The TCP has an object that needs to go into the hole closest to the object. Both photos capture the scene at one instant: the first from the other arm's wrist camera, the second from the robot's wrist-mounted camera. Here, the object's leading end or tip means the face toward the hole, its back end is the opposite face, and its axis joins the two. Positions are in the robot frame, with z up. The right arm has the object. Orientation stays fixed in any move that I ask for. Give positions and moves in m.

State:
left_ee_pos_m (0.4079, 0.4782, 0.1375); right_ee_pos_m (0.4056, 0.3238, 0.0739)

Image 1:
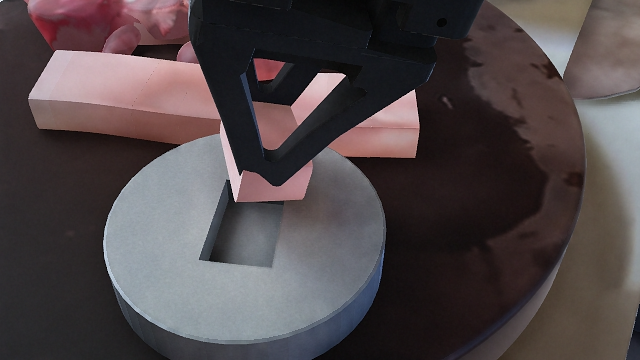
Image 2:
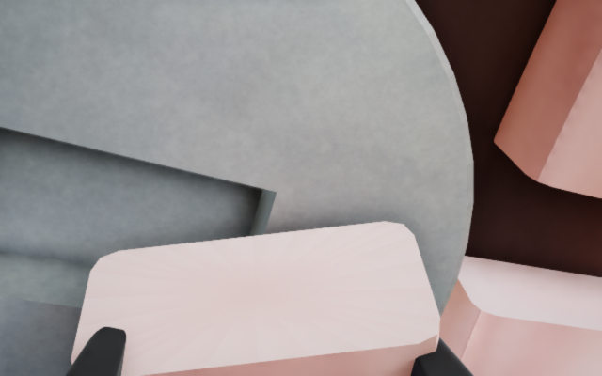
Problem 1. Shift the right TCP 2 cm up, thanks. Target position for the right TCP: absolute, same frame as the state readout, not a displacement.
(0.4056, 0.3238, 0.0939)
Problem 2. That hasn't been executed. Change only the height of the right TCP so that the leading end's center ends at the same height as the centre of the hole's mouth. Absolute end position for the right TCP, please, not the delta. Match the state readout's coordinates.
(0.4056, 0.3238, 0.0663)
